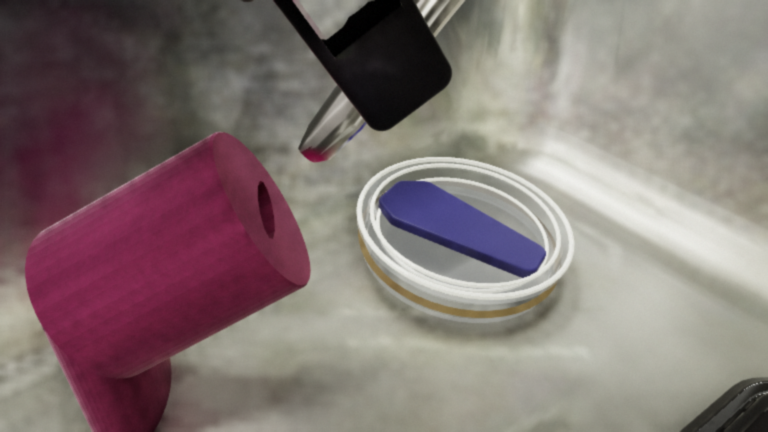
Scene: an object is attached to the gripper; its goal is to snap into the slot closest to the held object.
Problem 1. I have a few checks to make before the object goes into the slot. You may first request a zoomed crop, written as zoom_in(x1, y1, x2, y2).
zoom_in(130, 0, 500, 370)
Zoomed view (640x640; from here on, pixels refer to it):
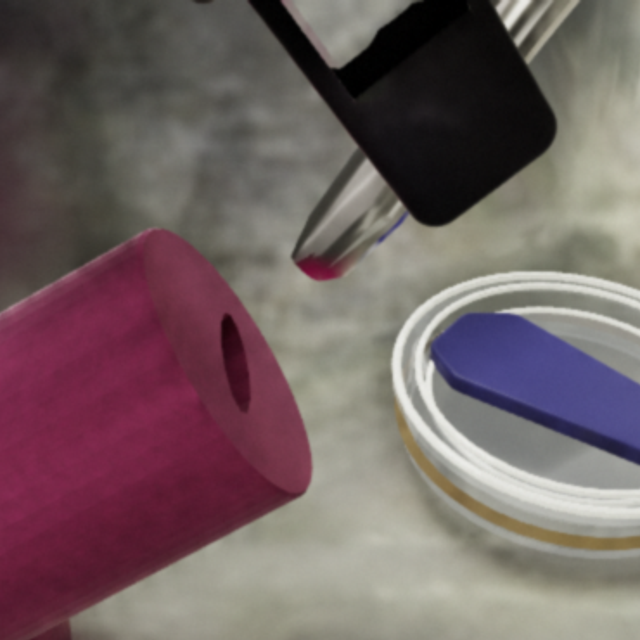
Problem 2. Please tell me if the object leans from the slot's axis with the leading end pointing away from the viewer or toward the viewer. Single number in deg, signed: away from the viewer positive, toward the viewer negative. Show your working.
If it were straight, the object would be seen about 81° from end-on
It's seen about 72° from end-on
Its back end leans 81 - 72 = 9° toward the viewer, so its leading end points away from the viewer
Answer: 9
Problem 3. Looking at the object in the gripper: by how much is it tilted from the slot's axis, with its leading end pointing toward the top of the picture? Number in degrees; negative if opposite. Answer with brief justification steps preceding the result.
Leading end at (307, 267)
30 mm back along its center line: (441, 109)
If it were straight, that would be at (486, 168)
The difference has a component of 70.5 px toward the top of the picture
At about 7.24 px/mm, that's 70.5 / 7.24 = 9.7 mm
Its back end leans asin(9.7 / 30) = 19° that way, so its leading end points toward the bottom of the picture
Answer: -19
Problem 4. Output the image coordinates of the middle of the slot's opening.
(235, 360)
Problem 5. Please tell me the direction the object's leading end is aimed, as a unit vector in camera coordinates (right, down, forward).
[-0.66, 0.69, 0.29]
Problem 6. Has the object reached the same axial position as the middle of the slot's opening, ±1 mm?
no
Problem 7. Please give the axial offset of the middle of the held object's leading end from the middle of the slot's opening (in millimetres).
16.3
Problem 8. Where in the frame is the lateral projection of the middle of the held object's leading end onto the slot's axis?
(329, 308)
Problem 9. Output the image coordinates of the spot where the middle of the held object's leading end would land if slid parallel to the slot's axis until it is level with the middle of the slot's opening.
(212, 319)
